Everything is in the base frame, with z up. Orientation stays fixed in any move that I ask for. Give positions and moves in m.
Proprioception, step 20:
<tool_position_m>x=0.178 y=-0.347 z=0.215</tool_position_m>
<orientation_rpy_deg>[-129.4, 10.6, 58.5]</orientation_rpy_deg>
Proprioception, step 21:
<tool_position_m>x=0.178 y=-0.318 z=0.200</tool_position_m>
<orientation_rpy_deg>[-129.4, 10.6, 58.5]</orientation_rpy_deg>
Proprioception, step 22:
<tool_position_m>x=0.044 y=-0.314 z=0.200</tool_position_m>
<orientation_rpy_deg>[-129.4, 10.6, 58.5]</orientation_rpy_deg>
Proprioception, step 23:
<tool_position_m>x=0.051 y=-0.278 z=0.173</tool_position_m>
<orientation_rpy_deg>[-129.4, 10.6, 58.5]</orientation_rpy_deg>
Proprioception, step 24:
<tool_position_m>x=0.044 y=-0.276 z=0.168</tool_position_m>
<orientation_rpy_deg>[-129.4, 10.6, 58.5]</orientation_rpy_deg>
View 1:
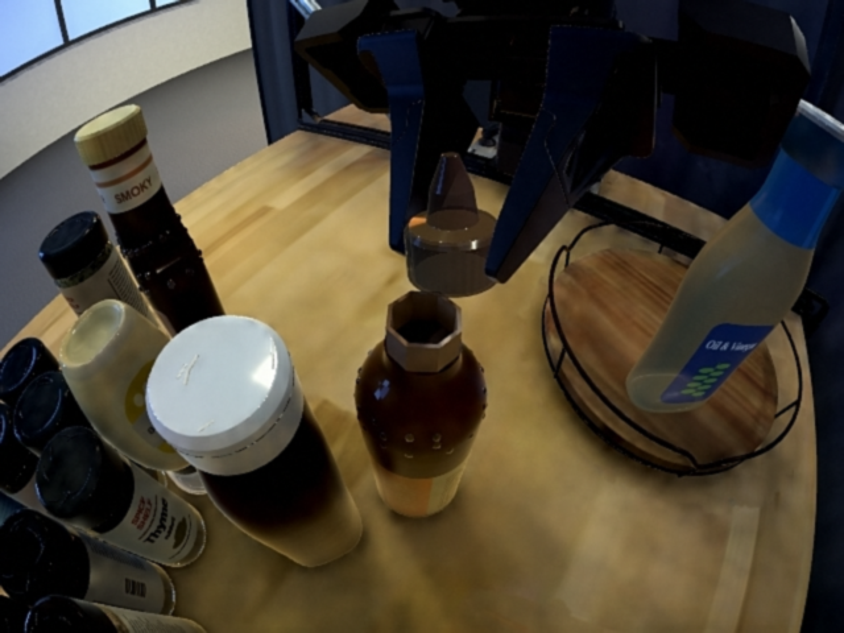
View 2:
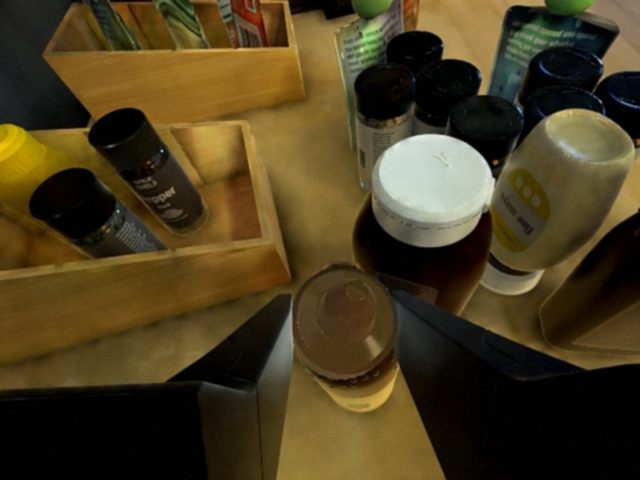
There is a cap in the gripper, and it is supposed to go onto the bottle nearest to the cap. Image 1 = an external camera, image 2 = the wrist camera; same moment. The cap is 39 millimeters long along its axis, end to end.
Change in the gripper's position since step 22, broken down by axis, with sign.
x=0.000 y=0.038 z=-0.032

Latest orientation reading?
[-129.4, 10.6, 58.5]

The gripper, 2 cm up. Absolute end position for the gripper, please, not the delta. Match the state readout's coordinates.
x=0.044 y=-0.276 z=0.188
